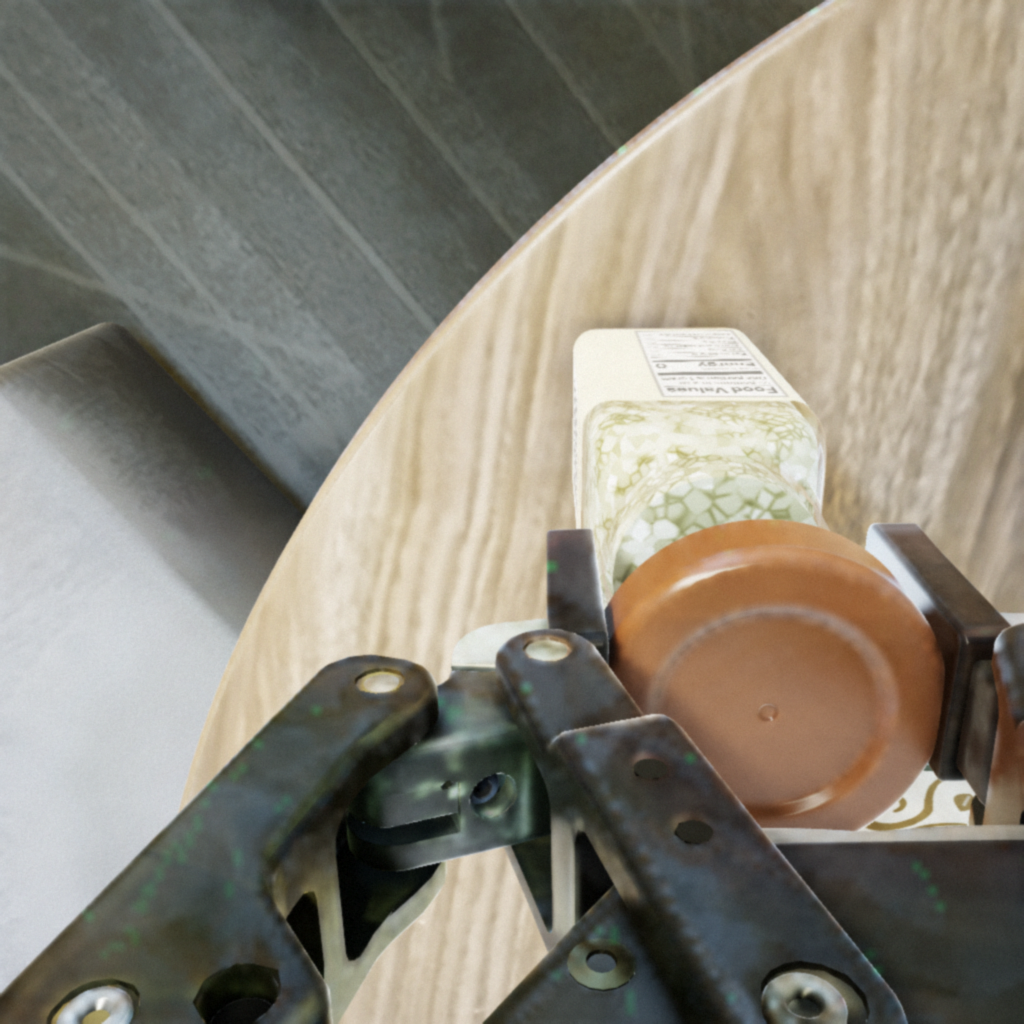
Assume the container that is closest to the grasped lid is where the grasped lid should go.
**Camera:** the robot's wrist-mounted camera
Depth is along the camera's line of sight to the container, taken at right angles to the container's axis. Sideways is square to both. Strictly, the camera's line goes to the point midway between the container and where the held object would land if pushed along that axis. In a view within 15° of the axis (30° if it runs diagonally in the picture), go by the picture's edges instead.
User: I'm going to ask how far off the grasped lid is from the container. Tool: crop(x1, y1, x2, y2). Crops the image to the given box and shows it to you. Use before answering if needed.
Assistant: crop(450, 450, 1020, 1020)
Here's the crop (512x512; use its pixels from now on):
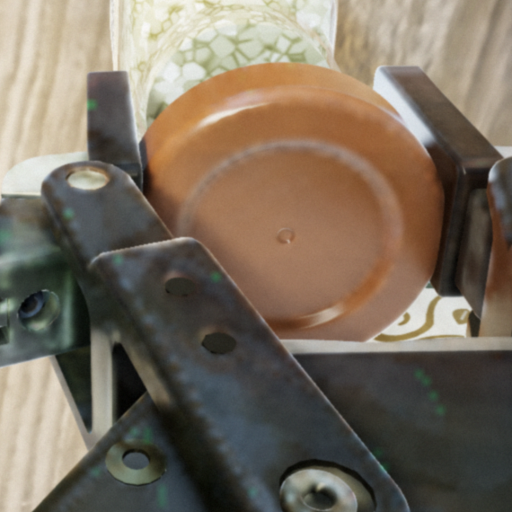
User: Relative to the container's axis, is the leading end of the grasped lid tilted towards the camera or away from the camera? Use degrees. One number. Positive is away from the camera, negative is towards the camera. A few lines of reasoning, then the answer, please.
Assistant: Leading end at [272, 199]
10 mm back along its center line: [284, 232]
If it were straight, that would be at [285, 233]
The difference has a component of 0.9 px towards the camera
At about 6.13 px/mm, that's 0.9 / 6.13 = 0.1 mm
Its tail end leans asin(0.1 / 10) = 1° that way, so its leading end points away from the camera
So: 1
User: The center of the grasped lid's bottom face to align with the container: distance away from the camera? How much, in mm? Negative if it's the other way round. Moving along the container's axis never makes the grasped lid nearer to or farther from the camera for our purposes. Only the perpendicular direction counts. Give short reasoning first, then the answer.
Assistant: Leading end at [272, 199], container at [243, 117]
Gap along the axis ≈ 25.5 mm
Pushed straight on, it lands at [245, 128]
Its miss has a component of 11.3 px away from the camera
Scale that way ≈ 5.16 px/mm
Offset = 11.3 / 5.16 = 2.2 mm
So: -2.2
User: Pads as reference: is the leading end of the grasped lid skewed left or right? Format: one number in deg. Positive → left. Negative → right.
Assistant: -1
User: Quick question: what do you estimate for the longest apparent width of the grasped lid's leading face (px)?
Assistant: 301
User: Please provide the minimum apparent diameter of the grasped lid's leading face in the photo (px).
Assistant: 260
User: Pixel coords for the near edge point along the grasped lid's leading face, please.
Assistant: [222, 70]
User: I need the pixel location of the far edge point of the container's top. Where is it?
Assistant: [276, 204]
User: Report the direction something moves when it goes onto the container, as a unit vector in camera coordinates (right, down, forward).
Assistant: [0.02, -0.35, 0.94]
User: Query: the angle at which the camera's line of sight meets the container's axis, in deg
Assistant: 26
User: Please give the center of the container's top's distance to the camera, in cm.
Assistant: 17.4 cm
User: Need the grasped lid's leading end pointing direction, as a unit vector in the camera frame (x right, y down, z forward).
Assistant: [0.03, -0.34, 0.94]
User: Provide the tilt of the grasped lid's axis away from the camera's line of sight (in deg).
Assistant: 30
